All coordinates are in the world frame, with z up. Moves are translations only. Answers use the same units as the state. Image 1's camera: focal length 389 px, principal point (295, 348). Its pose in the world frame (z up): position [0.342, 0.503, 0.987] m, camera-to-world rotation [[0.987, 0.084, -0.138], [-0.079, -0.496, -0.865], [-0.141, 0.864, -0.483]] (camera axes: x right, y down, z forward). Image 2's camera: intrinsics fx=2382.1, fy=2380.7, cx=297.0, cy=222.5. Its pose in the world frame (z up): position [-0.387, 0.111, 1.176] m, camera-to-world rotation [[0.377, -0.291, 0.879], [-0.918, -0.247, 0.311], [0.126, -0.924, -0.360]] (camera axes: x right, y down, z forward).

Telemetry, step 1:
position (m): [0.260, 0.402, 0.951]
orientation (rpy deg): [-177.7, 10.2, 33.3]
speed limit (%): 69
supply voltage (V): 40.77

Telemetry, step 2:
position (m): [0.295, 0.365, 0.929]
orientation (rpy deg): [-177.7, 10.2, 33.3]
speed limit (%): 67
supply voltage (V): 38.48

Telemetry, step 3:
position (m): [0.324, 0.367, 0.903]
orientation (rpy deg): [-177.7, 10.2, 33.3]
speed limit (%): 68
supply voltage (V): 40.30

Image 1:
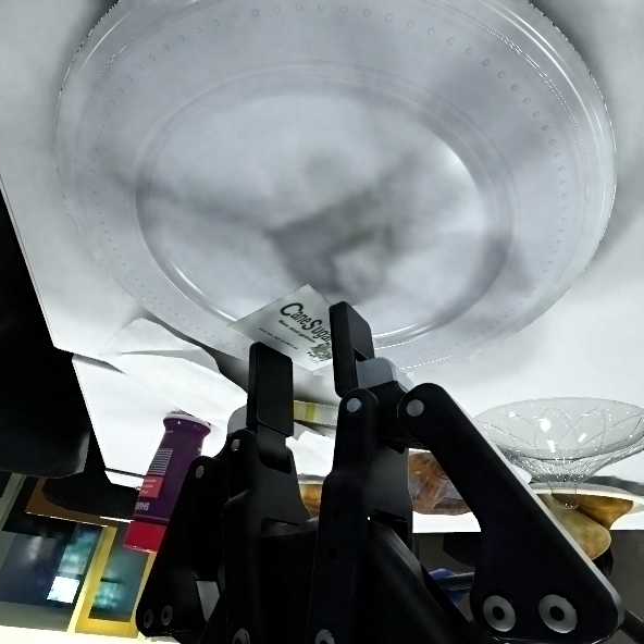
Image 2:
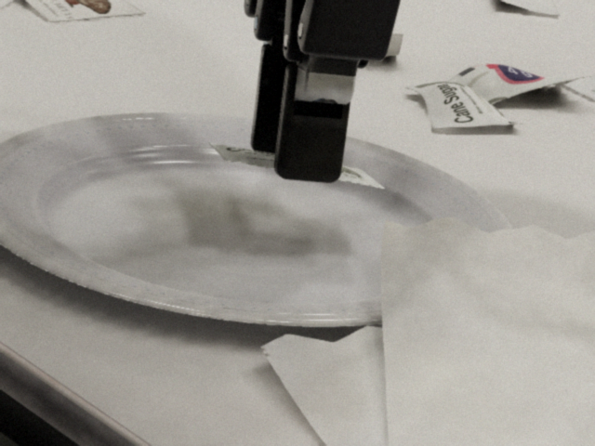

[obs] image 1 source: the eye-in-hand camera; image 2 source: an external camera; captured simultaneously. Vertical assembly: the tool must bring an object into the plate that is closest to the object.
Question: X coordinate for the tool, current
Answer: 0.324
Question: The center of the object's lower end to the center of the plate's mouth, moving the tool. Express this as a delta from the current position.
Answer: [0.000, 0.016, -0.019]
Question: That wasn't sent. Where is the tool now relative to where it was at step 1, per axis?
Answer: [0.064, -0.035, -0.048]
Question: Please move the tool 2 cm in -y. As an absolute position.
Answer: [0.324, 0.347, 0.903]
